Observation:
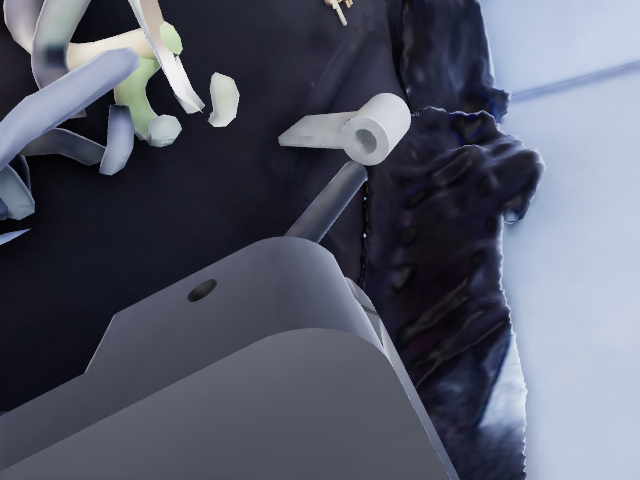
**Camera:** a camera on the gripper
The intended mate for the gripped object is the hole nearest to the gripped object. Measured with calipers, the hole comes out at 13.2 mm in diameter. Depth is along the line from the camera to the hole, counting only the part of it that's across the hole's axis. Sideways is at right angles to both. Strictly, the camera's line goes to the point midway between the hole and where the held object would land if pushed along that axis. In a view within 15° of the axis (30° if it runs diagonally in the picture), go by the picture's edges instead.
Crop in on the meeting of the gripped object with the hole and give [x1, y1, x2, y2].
[290, 100, 410, 220]
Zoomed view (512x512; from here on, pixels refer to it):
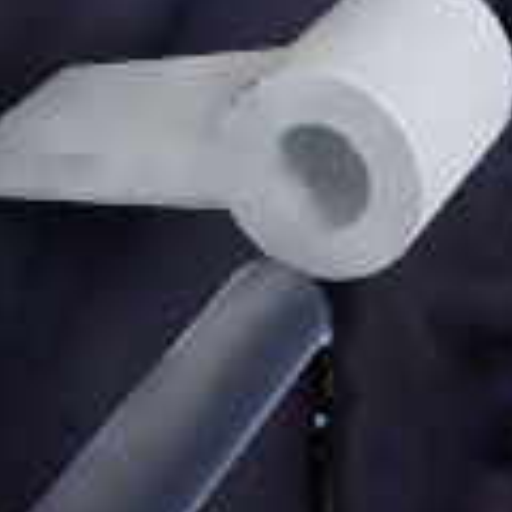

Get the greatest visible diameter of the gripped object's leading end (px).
109 px

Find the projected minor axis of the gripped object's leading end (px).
86 px

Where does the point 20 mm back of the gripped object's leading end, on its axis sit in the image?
[201, 404]

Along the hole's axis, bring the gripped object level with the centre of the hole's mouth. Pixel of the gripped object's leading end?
[327, 253]

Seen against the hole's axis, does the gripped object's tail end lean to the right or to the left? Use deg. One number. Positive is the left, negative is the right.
-1

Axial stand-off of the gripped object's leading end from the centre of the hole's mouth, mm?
13.3 mm

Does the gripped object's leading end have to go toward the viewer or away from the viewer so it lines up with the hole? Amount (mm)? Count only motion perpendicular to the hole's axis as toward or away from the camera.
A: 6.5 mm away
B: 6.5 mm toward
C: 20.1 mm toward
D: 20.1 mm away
B

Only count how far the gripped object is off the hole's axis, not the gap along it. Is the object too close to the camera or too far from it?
Too far

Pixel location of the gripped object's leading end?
[279, 308]

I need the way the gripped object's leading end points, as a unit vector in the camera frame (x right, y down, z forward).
[0.46, -0.61, 0.64]

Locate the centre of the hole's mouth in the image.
[316, 179]

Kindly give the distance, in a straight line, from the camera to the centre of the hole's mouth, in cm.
19.8 cm
